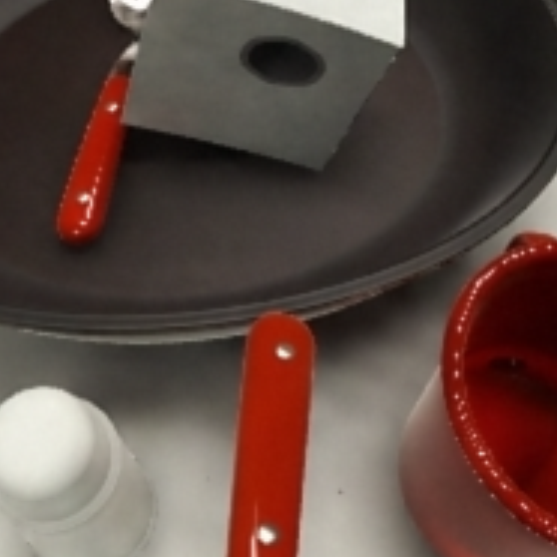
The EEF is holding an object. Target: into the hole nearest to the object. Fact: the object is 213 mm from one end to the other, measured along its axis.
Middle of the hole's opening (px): (282, 62)
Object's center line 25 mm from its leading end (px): (276, 390)
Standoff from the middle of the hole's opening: 104.9 mm
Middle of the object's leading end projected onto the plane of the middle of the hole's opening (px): (313, 65)
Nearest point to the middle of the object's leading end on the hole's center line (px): (244, 314)

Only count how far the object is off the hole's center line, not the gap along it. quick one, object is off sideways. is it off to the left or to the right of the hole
to the right

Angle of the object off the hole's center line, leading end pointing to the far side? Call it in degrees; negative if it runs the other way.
15

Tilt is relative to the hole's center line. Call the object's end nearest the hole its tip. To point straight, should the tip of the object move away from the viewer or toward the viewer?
toward
